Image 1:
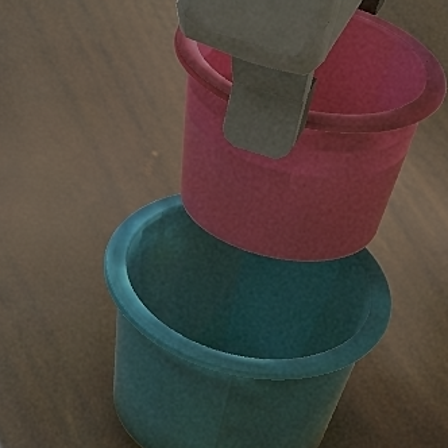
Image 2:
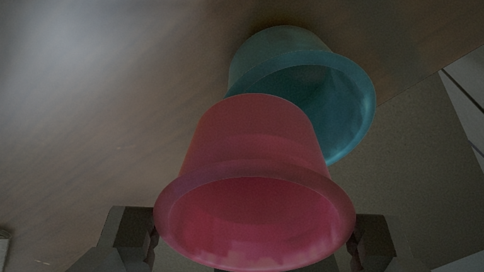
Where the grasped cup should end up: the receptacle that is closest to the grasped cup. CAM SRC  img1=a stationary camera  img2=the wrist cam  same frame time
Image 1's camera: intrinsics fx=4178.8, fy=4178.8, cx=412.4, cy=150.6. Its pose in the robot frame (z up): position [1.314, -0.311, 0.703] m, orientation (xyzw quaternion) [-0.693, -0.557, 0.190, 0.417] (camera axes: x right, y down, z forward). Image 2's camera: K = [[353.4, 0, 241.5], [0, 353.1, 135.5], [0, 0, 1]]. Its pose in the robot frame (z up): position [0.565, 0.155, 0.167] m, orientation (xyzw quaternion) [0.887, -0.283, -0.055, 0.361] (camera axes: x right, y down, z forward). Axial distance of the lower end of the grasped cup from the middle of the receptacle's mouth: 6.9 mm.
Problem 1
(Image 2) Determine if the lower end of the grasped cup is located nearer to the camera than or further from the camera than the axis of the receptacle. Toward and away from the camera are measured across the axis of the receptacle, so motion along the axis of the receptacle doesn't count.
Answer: nearer
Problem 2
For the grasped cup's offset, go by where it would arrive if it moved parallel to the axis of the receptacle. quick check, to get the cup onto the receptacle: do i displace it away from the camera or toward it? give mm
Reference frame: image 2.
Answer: away from the camera, 5.6 mm
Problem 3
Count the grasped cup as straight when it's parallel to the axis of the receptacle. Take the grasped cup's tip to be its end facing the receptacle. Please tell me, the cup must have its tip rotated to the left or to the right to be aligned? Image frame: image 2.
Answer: To the left.
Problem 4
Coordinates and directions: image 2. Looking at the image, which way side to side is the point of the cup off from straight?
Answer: Right
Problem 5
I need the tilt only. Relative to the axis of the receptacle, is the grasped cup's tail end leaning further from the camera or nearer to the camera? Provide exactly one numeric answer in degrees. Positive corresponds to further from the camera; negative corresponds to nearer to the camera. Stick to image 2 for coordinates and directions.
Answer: 0
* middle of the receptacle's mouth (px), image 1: (249, 276)
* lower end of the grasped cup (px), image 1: (278, 211)
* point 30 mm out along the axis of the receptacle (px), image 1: (271, 185)
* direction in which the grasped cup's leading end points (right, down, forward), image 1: [-0.20, 0.87, 0.46]
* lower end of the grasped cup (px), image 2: (254, 138)
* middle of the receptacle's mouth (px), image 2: (297, 125)
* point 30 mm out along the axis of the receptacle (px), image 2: (313, 173)
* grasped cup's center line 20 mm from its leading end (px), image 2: (253, 173)
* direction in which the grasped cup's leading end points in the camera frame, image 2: [0.03, -0.70, 0.71]
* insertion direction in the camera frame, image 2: [-0.11, -0.67, 0.73]
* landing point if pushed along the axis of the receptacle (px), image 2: (252, 128)
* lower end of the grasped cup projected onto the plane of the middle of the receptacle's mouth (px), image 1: (273, 232)
